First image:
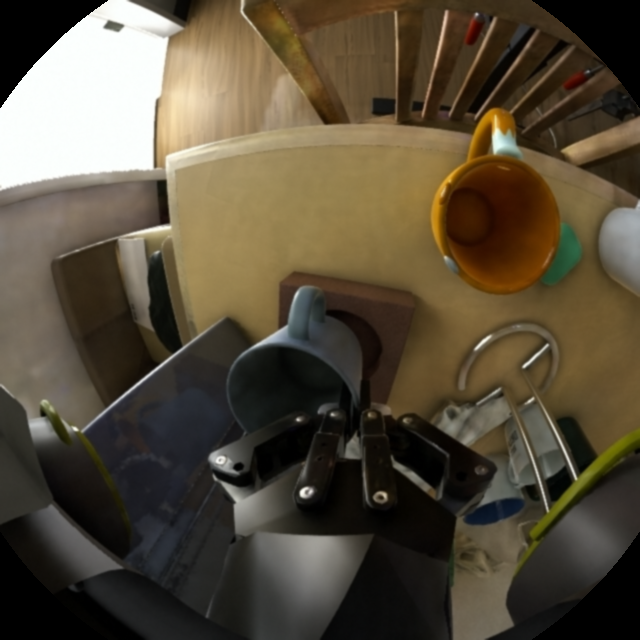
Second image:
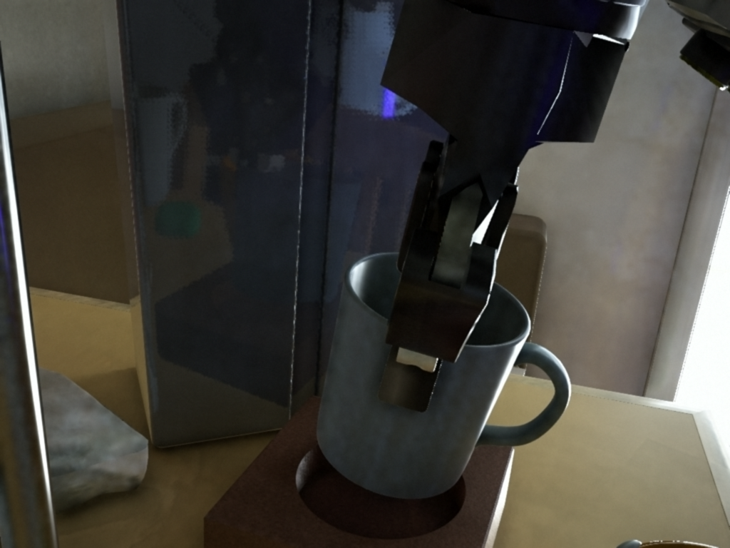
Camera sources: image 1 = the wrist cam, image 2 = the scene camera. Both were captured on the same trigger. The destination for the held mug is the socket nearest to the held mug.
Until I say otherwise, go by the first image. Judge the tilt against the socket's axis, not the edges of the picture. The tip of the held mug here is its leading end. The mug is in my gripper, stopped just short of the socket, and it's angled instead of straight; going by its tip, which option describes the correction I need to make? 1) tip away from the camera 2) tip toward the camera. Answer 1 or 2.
2
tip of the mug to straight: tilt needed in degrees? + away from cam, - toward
-10°
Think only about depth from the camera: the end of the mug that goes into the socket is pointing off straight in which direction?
Away from the camera
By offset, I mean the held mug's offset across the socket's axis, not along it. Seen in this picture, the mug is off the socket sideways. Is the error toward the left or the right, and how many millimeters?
Toward the left, 14 mm
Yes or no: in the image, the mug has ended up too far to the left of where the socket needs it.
Yes
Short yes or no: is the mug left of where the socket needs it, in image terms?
Yes
